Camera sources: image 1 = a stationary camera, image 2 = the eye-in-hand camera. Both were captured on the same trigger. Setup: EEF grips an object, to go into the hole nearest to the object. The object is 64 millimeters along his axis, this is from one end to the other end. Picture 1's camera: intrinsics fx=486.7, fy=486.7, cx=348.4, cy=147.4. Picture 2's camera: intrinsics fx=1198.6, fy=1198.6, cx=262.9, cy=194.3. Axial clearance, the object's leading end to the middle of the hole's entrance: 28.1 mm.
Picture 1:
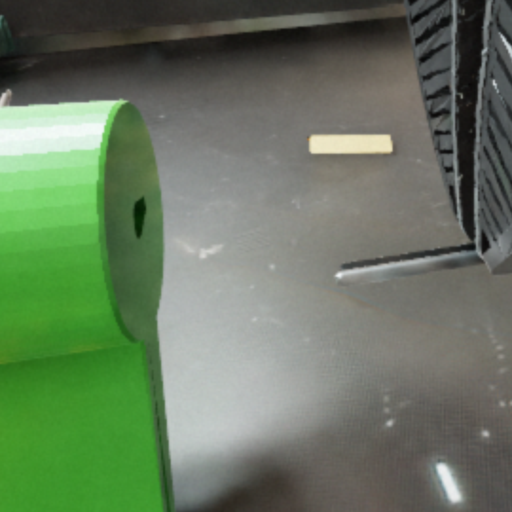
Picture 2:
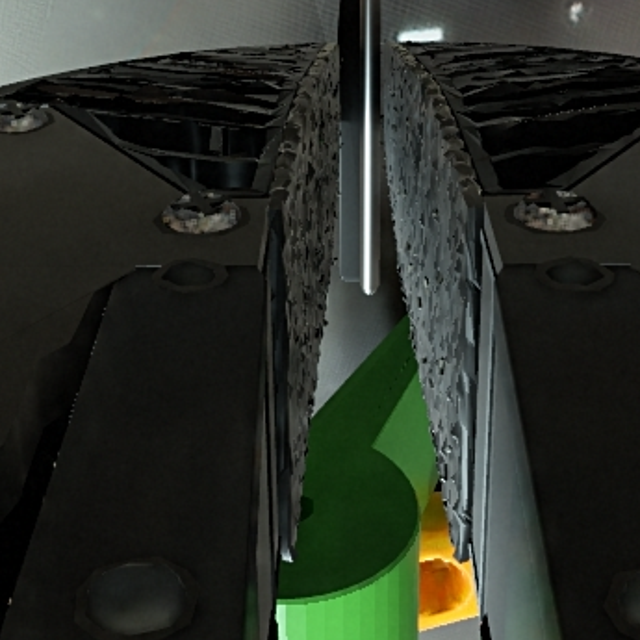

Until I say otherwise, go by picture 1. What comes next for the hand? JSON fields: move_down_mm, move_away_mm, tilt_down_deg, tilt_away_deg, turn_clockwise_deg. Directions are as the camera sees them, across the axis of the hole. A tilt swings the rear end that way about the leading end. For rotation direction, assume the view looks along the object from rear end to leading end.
{"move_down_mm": -12.1, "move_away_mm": 3.1, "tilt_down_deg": 1, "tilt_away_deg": 2, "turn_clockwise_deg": 0}
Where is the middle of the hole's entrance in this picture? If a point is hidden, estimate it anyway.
(140, 217)
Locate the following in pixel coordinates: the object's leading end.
(334, 275)
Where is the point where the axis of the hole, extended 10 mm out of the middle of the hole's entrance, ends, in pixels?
(208, 210)
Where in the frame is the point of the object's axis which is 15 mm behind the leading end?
(428, 261)
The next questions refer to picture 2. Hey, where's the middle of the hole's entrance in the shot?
(284, 505)
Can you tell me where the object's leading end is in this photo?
(359, 289)
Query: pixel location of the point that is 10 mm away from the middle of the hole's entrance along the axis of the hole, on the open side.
(282, 441)
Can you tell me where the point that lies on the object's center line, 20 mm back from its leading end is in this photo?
(359, 145)
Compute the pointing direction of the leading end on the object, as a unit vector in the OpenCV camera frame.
[0.03, 0.90, 0.44]
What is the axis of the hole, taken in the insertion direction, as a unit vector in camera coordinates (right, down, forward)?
[0.04, 0.91, 0.40]
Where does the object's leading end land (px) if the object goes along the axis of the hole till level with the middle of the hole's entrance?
(360, 470)
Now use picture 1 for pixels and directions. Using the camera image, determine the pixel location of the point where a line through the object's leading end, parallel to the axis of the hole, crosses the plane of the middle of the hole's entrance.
(138, 302)
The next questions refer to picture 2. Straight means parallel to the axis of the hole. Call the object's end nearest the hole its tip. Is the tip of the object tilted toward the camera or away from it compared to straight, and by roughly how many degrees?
Away from the camera, 2°
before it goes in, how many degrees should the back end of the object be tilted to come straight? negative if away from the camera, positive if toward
-2°
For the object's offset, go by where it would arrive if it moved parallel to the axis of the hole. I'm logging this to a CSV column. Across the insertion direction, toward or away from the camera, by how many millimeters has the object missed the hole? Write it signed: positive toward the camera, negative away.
-7
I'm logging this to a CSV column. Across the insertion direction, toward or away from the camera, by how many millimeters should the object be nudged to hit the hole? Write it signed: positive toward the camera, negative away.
7
